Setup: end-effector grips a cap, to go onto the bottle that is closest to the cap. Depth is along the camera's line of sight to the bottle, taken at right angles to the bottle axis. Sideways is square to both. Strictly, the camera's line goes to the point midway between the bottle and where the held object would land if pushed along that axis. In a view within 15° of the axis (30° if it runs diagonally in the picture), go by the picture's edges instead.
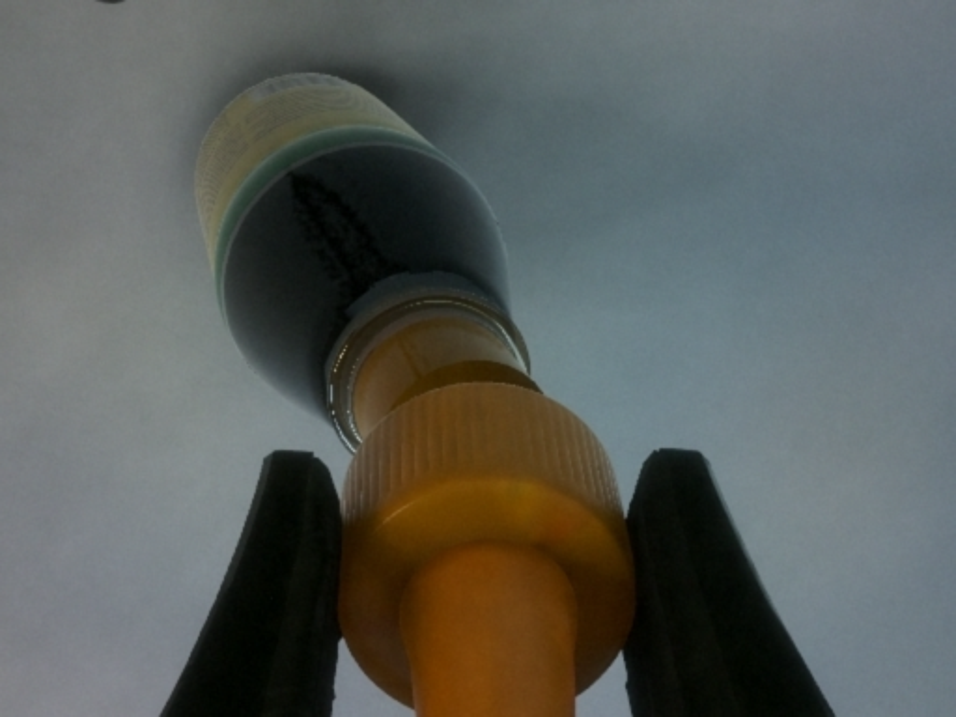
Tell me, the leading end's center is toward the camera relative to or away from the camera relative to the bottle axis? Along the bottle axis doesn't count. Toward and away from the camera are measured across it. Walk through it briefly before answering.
Leading end at (479, 504), bottle at (466, 445)
Gap along the axis ≈ 22.4 mm
Pushed straight on, it lands at (430, 418)
Its miss has a component of 41.3 px toward the camera
Scale that way ≈ 6.35 px/mm
Offset = 41.3 / 6.35 = 6.5 mm
Answer: Toward

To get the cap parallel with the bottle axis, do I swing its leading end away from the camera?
No

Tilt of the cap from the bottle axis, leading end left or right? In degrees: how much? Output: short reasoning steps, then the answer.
Leading end at (479, 504)
30 mm back along its center line: (493, 680)
If it were straight, that would be at (577, 675)
The difference has a component of 74.3 px left
At about 11.29 px/mm, that's 74.3 / 11.29 = 6.6 mm
Its tail end leans asin(6.6 / 30) = 13° that way, so its leading end points right
Answer: Right, 13°

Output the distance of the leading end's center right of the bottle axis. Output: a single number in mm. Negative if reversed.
-2.3
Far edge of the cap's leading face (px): (536, 606)
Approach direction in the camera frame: [-0.29, -0.39, 0.87]
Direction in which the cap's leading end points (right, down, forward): [-0.04, -0.39, 0.92]
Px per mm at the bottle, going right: 7.4
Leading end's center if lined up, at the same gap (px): (520, 533)
